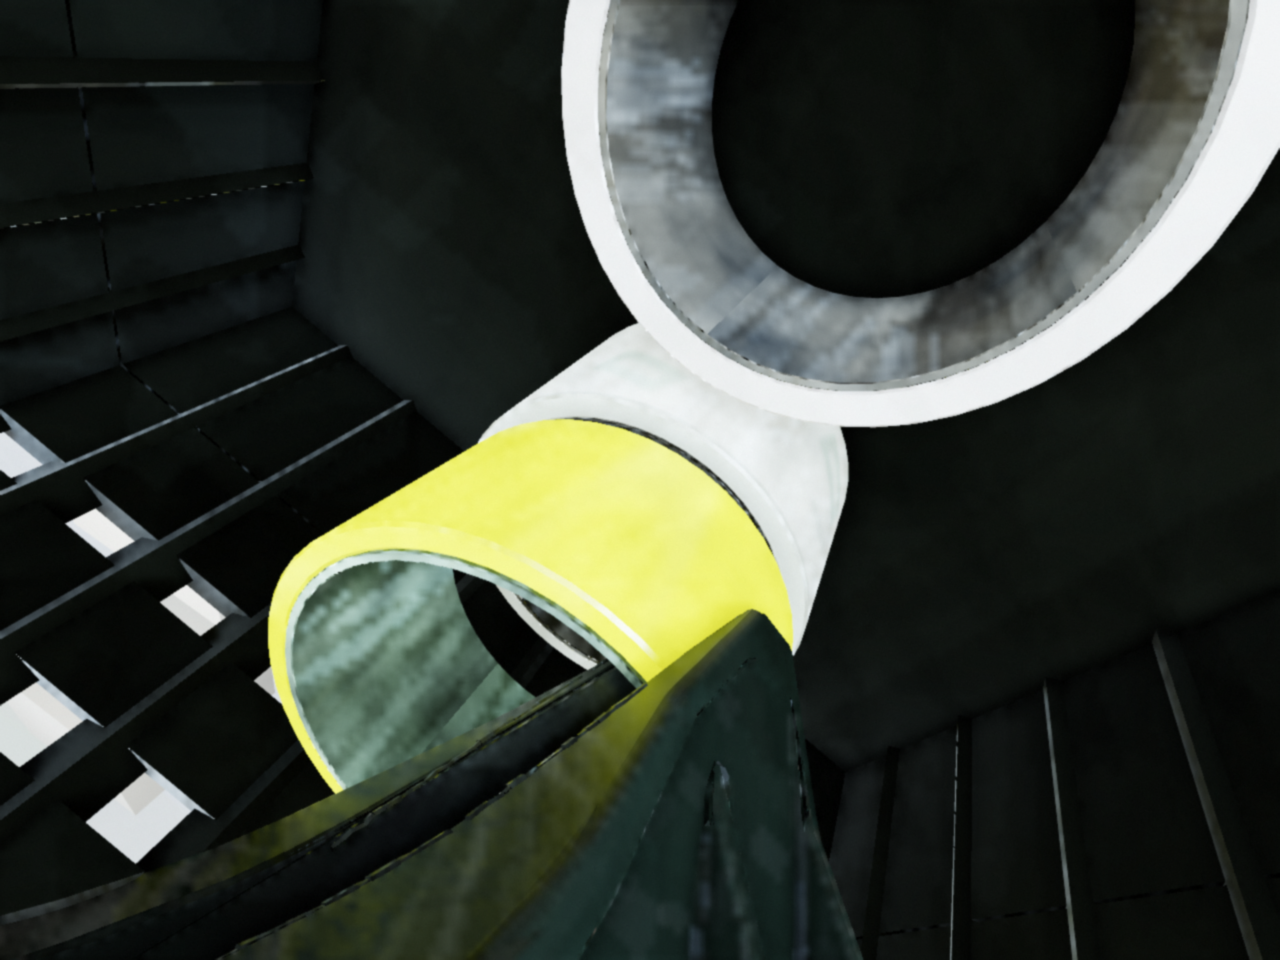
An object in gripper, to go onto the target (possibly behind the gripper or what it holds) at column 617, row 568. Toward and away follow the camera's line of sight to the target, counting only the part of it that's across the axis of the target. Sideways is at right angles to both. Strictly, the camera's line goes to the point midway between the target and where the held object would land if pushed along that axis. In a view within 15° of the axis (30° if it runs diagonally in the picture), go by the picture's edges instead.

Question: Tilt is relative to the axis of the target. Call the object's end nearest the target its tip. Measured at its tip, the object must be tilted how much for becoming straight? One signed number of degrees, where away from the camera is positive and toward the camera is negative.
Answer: -9°
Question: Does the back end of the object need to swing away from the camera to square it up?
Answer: Yes
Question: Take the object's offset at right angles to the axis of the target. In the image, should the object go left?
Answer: Yes
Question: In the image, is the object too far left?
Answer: No
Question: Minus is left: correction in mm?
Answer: -0.7 mm
